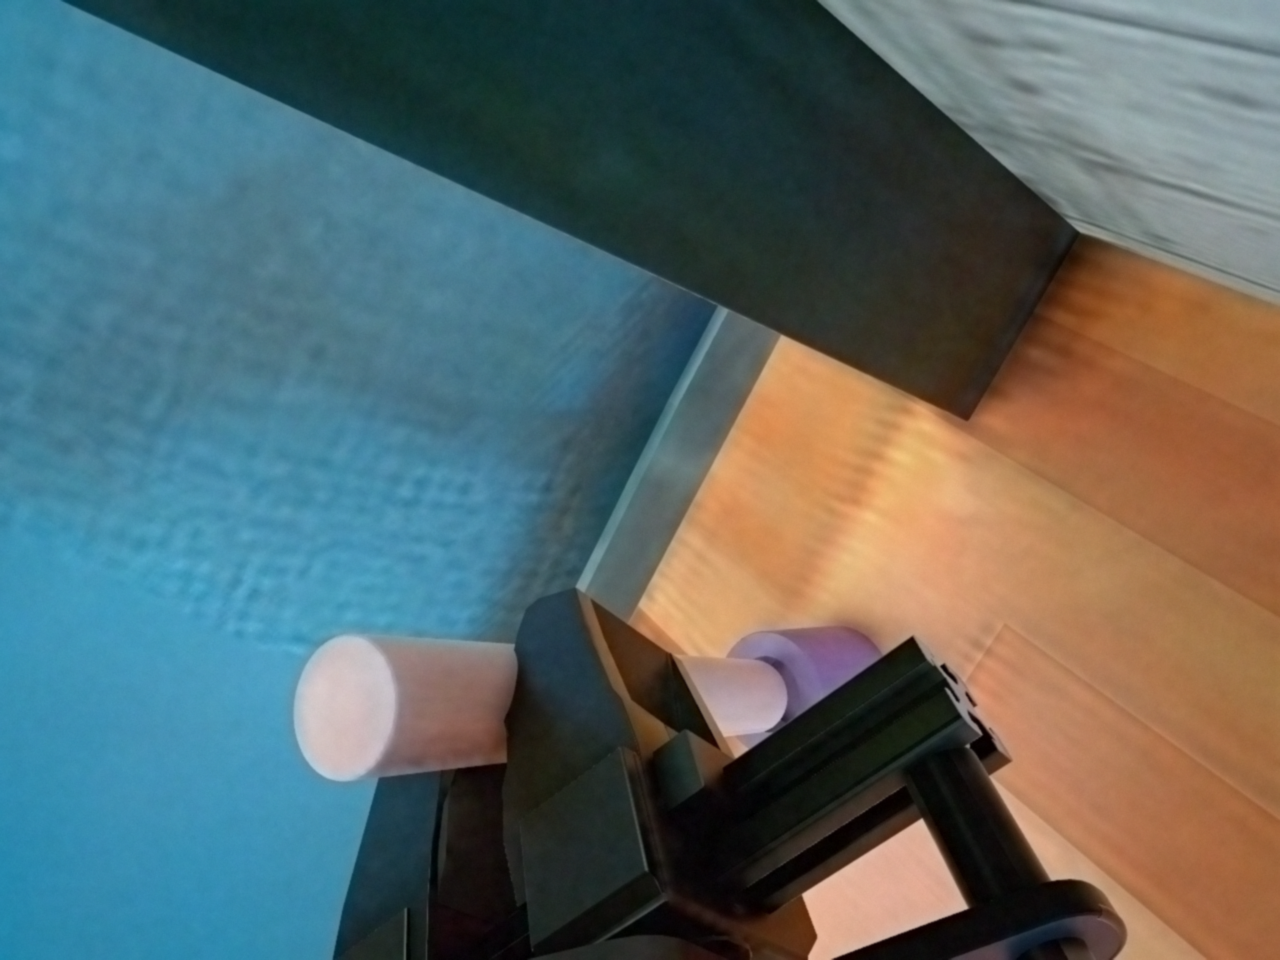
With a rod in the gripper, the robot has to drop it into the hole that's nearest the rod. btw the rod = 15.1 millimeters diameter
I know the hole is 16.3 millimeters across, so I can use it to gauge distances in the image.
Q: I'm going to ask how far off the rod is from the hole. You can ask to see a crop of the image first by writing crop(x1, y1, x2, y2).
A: crop(630, 570, 830, 770)
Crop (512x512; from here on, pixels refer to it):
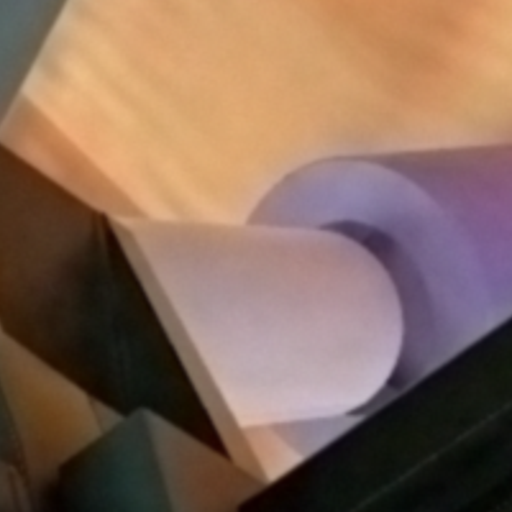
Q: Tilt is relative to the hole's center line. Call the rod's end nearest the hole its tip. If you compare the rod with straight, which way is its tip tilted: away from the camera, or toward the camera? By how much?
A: Away from the camera, 14 degrees
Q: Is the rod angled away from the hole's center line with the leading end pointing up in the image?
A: No
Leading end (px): (318, 322)
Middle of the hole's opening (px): (351, 317)
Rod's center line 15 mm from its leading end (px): (246, 324)
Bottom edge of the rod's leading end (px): (333, 415)
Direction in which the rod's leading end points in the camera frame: [0.48, 0.19, 0.86]
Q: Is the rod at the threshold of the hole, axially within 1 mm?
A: No
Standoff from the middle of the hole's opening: 5 mm
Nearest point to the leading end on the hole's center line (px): (315, 323)
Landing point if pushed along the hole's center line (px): (353, 316)
